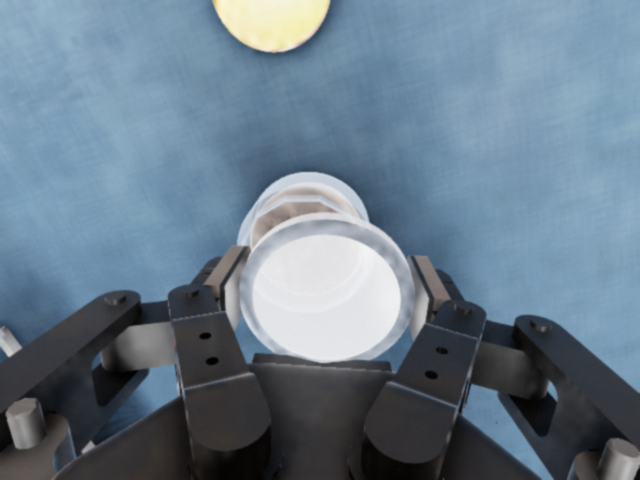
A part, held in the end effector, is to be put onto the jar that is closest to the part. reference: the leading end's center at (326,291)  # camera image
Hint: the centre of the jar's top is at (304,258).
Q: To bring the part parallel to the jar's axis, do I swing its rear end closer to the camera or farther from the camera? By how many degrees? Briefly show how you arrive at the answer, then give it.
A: Leading end at (326,291)
10 mm back along its center line: (325,307)
If it were straight, that would be at (325,306)
The difference has a component of 0.9 px farther from the camera
At about 2.5 px/mm, that's 0.9 / 2.5 = 0.4 mm
Its rear end leans asin(0.4 / 10) = 2° that way, so its leading end points closer to the camera
Final answer: 2° closer

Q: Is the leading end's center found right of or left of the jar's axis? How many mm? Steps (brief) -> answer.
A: Leading end at (326,291), jar at (304,258)
Gap along the axis ≈ 26.4 mm
Pushed straight on, it lands at (328,259)
Its miss has a component of 24.0 px right
Scale that way ≈ 2.34 px/mm
Offset = 24.0 / 2.34 = 10.3 mm
Final answer: 10.3 mm right

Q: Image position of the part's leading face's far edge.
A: (317,356)

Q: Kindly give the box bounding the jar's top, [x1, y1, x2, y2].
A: [240, 197, 368, 312]

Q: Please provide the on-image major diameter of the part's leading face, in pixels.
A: 169

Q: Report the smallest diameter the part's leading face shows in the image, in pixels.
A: 144

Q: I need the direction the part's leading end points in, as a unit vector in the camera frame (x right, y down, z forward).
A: [0.05, -0.42, 0.91]

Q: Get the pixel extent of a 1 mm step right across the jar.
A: 2.3

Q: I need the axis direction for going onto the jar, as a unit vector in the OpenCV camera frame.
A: [0.05, -0.39, 0.92]

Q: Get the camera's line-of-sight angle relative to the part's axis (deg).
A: 32
